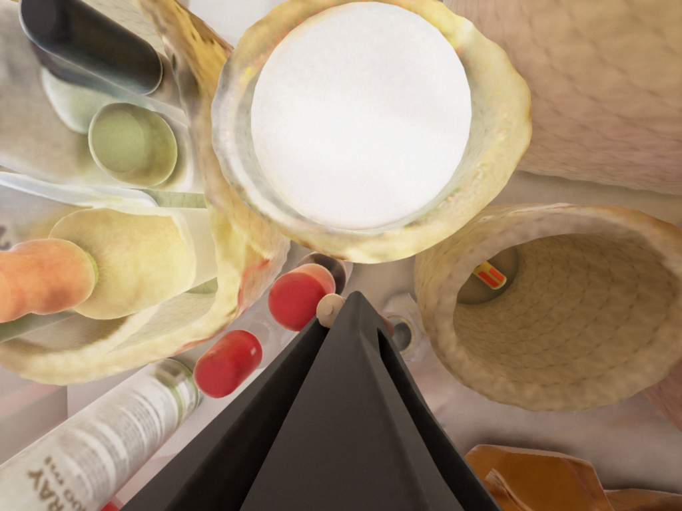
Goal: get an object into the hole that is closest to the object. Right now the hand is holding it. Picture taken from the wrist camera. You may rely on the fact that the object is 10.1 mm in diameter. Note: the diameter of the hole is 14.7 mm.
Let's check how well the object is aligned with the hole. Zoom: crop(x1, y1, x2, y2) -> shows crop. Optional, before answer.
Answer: crop(340, 290, 440, 390)
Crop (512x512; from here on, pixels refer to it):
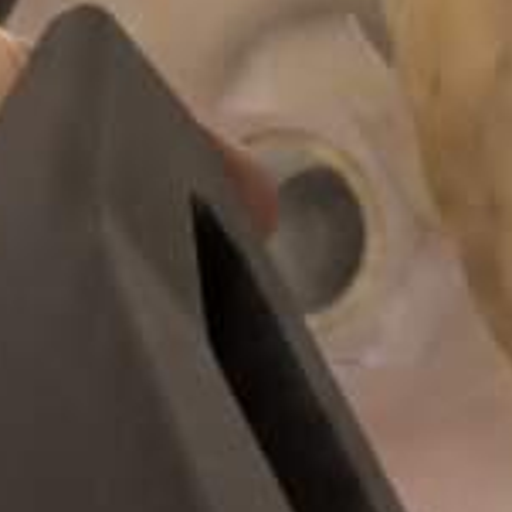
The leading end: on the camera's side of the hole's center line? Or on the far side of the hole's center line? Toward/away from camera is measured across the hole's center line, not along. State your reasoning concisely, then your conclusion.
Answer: Leading end at [223, 203], hole at [284, 230]
Gap along the axis ≈ 11.7 mm
Pushed straight in, it lands at [270, 216]
Its miss has a component of 17.5 px away from the camera
Scale that way ≈ 10.65 px/mm
Offset = 17.5 / 10.65 = 1.6 mm
Answer: Far side
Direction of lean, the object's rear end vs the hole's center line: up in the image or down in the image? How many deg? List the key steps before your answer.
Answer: Leading end at [223, 203]
10 mm back along its center line: [176, 185]
If it were straight, that would be at [177, 190]
The difference has a component of 4.2 px up in the image
At about 13.12 px/mm, that's 4.2 / 13.12 = 0.3 mm
Its rear end leans asin(0.3 / 10) = 2° that way, so its leading end points down in the image
Answer: 2° up
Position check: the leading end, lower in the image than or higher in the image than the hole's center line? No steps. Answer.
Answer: Higher
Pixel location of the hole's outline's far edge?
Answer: [210, 210]
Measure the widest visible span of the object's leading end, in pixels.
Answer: 125
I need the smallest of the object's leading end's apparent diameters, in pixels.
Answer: 112
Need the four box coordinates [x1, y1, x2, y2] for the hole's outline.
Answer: [209, 147, 365, 317]
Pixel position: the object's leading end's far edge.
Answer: [170, 188]
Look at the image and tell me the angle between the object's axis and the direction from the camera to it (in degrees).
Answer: 23
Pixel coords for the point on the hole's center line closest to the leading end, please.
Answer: [239, 218]
